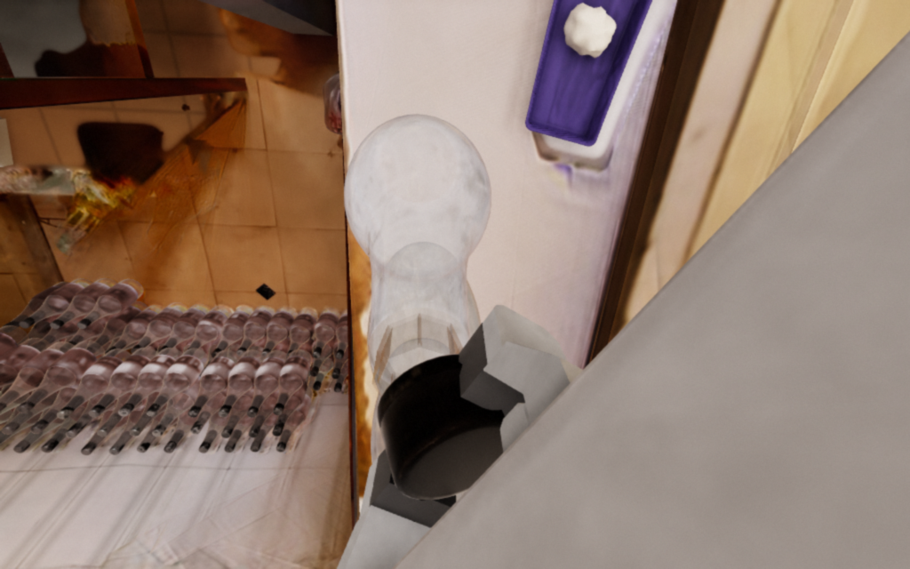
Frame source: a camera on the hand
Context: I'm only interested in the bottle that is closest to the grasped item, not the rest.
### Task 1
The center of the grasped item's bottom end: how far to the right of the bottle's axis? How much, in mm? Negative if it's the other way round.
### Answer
4.1

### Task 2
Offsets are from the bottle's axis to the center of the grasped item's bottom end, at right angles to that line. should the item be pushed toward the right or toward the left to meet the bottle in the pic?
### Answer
toward the left

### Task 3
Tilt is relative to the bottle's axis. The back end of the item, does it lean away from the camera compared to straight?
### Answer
Yes

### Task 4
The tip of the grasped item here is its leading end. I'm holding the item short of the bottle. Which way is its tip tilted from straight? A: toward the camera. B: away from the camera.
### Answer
A

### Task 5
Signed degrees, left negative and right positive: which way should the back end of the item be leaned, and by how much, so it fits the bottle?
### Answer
-16°

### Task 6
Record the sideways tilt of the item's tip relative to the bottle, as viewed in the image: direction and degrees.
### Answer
Left, 16°

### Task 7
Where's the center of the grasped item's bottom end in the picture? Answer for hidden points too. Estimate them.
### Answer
(437, 397)

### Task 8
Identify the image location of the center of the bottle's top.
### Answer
(420, 381)

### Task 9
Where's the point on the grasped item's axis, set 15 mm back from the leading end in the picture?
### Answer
(459, 452)

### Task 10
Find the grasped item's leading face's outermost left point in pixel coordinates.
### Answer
(376, 415)

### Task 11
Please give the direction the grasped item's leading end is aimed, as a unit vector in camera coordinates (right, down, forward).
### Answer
[-0.35, -0.59, 0.73]

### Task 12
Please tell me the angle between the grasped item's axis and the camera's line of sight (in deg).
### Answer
56°

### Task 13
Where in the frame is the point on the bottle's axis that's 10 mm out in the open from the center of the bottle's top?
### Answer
(421, 410)

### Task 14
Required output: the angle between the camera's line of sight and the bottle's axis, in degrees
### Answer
41°

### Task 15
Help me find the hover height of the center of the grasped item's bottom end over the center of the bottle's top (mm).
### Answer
6.5 mm

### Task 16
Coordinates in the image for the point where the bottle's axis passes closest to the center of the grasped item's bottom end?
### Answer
(420, 399)

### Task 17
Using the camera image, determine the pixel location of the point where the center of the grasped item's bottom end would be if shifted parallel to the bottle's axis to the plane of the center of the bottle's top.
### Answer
(436, 379)
